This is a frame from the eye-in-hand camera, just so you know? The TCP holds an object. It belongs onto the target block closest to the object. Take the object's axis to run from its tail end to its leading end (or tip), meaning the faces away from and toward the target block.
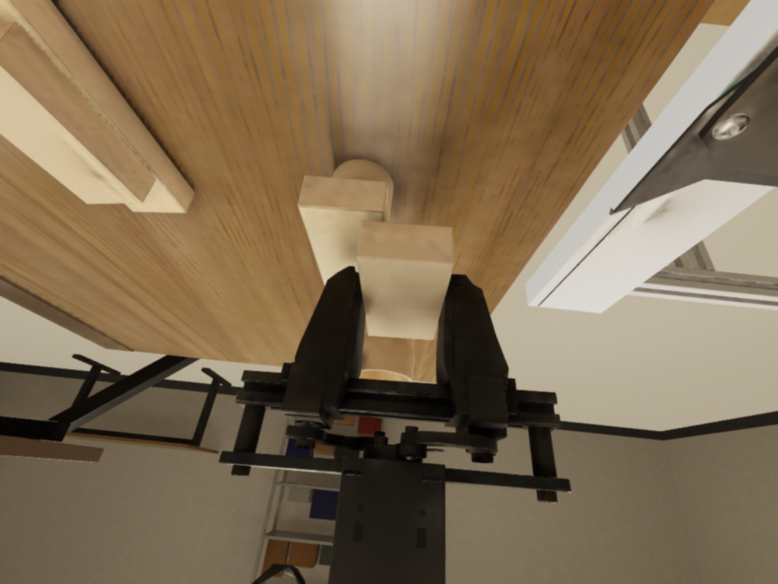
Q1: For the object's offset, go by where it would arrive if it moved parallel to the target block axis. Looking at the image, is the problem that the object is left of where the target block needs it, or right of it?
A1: It's right of it.
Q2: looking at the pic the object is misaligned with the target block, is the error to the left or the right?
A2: to the right
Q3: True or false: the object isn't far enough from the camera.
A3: True
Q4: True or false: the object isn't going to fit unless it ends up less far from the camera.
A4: False
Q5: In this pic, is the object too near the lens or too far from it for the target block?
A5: Too near
